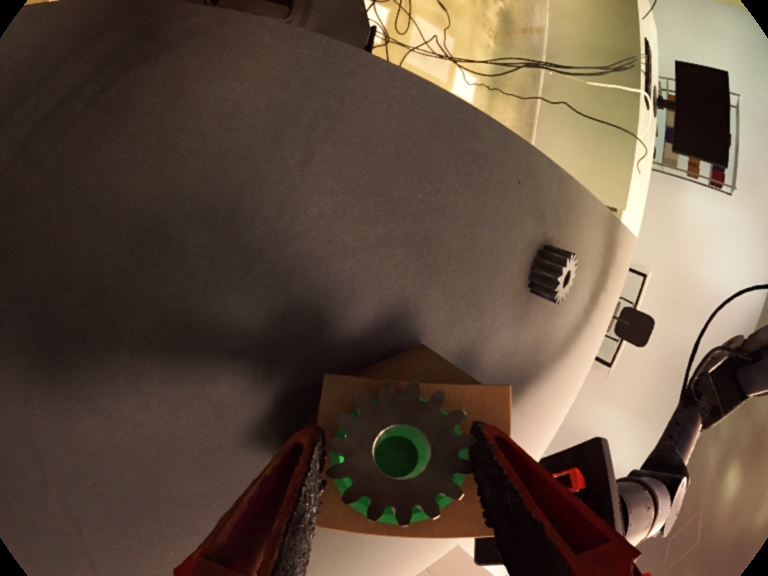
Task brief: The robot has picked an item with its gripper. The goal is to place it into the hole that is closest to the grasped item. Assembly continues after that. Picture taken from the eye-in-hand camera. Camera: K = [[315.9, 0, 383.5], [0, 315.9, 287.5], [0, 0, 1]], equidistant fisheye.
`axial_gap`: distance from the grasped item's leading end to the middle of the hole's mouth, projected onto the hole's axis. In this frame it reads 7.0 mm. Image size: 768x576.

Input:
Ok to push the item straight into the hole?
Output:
Not yet. Swing the item's tail end 3° to the left and 8° toward the bottom of the picture, pivoting on its leading end. Shift the item 1.1 mm to the right and 2.0 mm toward the bottom of the picture. Then guide it straight in.
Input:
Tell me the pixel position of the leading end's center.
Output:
x=396, y=456
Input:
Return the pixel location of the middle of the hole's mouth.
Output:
x=399, y=460
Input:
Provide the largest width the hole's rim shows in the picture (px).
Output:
119 px
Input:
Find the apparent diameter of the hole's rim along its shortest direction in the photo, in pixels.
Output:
112 px
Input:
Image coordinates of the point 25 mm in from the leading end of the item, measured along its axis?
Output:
x=401, y=451
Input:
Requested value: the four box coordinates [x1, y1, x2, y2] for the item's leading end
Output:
[335, 399, 456, 515]
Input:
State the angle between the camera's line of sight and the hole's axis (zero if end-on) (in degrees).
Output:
5°
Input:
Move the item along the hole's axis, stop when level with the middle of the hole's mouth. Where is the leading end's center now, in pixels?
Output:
x=396, y=455
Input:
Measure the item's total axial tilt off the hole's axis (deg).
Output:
8°
